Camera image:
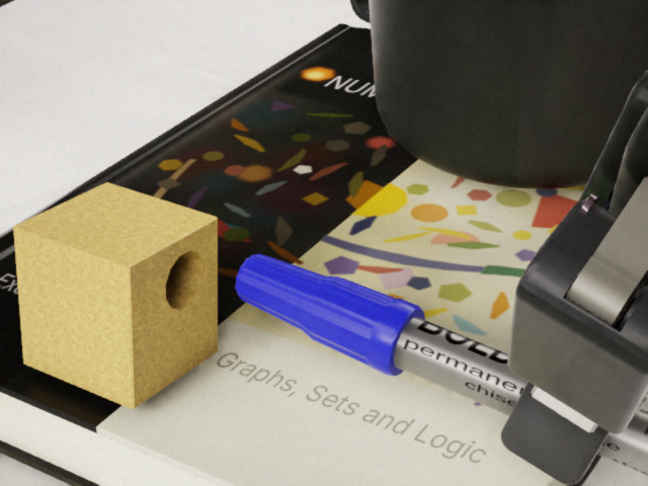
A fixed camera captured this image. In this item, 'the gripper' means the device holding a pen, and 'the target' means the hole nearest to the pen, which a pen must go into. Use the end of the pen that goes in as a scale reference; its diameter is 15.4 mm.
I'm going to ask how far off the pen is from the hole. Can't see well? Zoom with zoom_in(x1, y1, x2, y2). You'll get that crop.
zoom_in(40, 100, 410, 470)
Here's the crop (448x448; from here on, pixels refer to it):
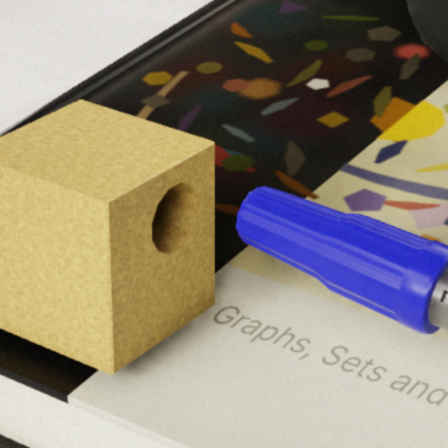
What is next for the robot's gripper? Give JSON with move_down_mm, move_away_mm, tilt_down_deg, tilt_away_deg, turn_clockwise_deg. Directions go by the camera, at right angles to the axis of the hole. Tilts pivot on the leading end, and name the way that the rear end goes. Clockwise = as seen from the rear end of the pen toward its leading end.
{"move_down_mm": 6.9, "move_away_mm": -5.3, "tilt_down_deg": -4, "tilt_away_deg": -4, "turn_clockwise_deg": 0}
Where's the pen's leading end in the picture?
(251, 211)
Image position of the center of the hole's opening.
(175, 218)
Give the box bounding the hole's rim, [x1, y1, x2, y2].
[152, 182, 197, 253]
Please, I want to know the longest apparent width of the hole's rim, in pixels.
74
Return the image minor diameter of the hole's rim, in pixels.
40
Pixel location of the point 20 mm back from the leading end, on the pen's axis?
(325, 243)
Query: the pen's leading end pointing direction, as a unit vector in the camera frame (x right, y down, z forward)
[-0.84, -0.34, 0.42]
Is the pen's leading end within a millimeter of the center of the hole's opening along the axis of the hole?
no
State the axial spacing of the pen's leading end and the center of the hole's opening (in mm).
15
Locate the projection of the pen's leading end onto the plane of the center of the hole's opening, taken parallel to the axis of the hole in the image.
(197, 193)
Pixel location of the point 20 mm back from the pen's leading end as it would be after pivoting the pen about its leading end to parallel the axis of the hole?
(325, 237)
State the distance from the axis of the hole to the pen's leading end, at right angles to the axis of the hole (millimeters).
9
